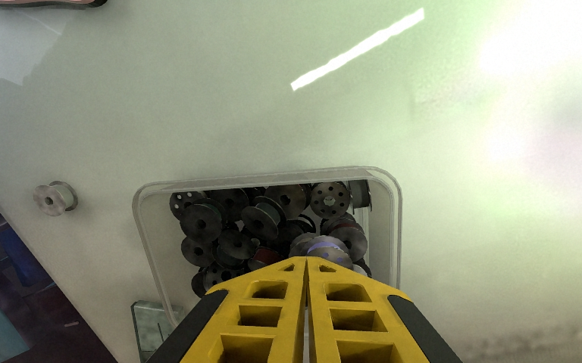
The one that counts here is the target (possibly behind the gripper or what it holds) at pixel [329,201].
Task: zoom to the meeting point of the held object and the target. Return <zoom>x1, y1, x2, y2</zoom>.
<zoom>250, 150, 400, 300</zoom>
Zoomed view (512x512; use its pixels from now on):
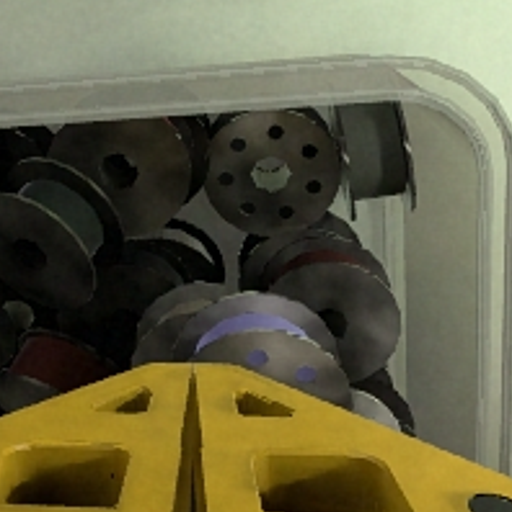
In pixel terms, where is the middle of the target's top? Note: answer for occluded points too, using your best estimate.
(270, 174)
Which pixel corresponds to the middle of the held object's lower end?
(254, 365)
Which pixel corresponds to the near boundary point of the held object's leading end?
(249, 291)
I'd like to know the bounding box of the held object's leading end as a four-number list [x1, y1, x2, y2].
[171, 292, 338, 435]
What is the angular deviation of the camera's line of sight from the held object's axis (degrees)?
34.2
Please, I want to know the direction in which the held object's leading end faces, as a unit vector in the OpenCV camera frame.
[0.04, -0.29, 0.96]
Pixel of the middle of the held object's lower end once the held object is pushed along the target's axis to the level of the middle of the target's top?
(250, 258)
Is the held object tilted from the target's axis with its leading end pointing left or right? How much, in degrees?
4.1 deg left
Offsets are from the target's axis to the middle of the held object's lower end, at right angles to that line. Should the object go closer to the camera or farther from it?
Closer
